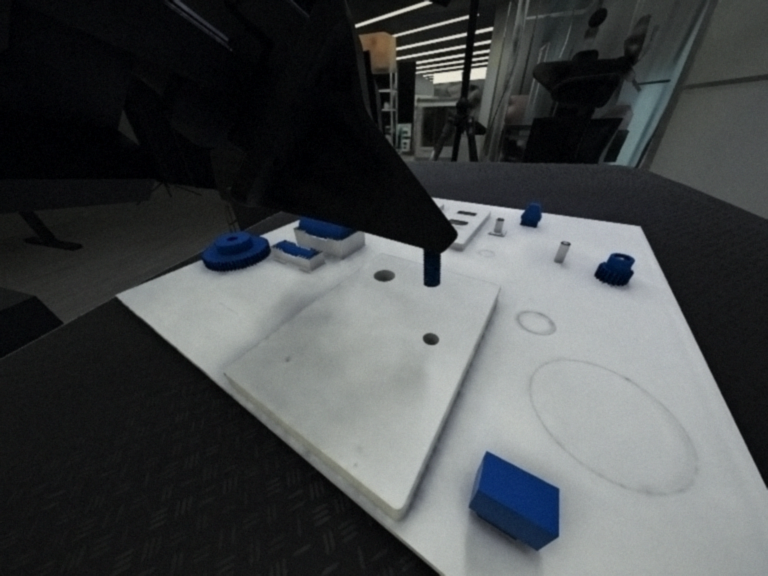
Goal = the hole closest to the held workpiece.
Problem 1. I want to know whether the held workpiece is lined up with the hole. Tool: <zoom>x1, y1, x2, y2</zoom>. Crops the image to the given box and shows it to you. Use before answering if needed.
<zoom>370, 230, 500, 360</zoom>
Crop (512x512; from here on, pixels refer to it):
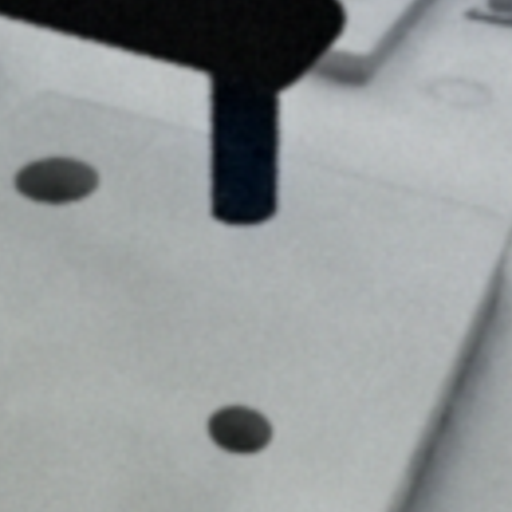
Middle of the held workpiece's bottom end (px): [244, 212]
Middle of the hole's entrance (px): [240, 428]
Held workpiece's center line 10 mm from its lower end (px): [244, 137]
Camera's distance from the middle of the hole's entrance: 14.8 cm
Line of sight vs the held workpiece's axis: 65°
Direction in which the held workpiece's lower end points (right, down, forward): [0.08, 0.90, 0.43]
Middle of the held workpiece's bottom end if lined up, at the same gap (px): [263, 228]
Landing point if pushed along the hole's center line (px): [223, 410]
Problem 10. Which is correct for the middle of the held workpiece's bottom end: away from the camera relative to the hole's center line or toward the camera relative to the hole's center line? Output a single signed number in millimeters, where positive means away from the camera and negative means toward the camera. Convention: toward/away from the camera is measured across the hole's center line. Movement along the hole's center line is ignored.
+3.1
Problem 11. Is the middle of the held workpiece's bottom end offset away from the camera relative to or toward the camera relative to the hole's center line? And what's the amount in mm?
Away, 3.1 mm
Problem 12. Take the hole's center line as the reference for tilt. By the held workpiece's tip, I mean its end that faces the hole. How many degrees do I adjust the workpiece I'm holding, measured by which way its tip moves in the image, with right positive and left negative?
-5°
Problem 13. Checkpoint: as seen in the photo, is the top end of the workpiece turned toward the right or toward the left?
left
